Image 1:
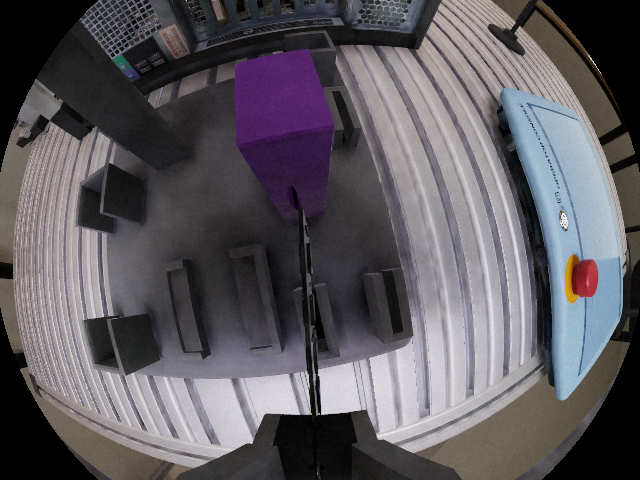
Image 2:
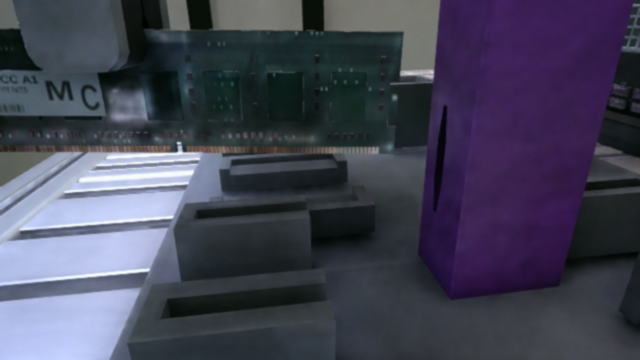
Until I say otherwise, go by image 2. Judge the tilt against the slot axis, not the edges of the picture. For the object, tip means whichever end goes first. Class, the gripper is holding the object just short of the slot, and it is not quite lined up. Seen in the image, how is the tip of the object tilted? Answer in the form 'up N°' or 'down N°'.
down 4°
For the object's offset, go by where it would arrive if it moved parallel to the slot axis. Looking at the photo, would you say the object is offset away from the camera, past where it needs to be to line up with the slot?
No
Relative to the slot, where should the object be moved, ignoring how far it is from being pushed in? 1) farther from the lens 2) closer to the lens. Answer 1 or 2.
1
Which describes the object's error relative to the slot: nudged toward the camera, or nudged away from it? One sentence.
It's nudged toward the camera.
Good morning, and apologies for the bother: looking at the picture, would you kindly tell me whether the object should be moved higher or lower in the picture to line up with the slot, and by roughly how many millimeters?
Lower, by 17.3 mm
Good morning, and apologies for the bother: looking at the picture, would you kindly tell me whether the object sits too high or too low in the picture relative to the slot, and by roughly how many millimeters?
Too high, by 17.3 mm
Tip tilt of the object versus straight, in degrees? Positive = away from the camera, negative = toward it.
-7°
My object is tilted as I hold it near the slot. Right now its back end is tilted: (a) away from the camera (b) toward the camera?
a
